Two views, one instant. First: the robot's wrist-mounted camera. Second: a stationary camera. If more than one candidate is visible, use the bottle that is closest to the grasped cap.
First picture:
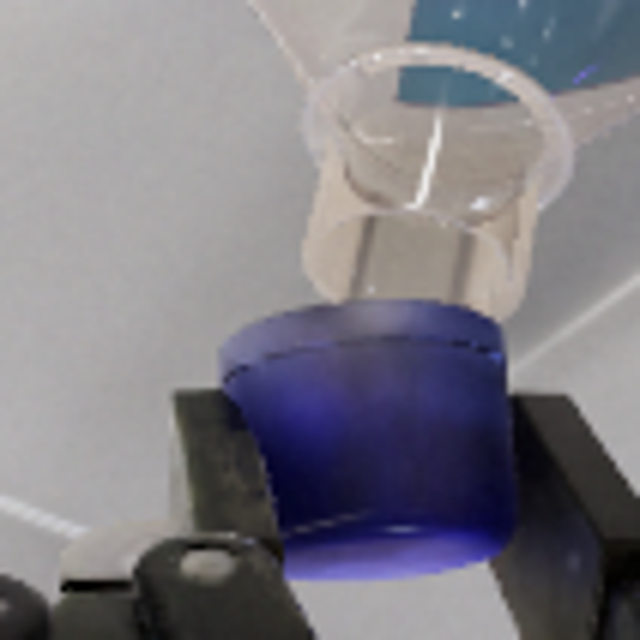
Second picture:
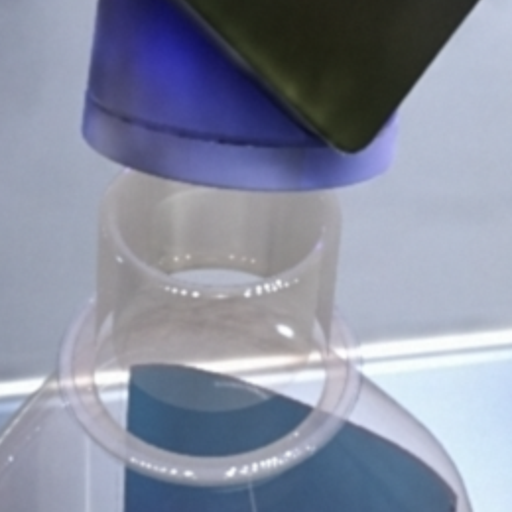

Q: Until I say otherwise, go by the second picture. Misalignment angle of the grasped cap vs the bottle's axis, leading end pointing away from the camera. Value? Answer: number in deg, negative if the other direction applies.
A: -20
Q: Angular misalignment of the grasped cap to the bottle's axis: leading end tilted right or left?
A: left
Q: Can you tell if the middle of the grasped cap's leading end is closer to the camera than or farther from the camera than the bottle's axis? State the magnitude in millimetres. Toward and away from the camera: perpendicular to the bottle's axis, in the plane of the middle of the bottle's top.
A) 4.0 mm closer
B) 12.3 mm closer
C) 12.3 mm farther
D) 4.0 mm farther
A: A
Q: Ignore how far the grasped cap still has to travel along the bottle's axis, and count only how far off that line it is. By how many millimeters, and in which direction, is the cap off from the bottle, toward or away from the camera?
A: 4.0 mm toward the camera
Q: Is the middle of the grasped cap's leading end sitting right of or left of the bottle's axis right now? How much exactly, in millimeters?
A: right, 1.3 mm
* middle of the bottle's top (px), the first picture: (413, 272)
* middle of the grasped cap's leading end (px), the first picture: (361, 346)
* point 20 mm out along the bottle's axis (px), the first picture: (383, 426)
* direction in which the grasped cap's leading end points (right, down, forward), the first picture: [-0.01, -0.95, 0.31]
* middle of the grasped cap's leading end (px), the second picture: (238, 142)
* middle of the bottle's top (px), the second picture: (220, 211)
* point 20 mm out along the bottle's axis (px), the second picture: (231, 45)
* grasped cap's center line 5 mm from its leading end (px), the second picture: (244, 92)
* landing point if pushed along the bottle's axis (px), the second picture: (232, 237)
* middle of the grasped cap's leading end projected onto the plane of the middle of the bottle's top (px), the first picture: (379, 260)
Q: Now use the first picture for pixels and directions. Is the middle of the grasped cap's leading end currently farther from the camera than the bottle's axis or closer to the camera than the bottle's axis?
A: closer
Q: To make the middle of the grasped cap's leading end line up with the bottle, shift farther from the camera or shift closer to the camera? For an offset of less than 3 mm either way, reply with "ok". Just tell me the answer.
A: ok
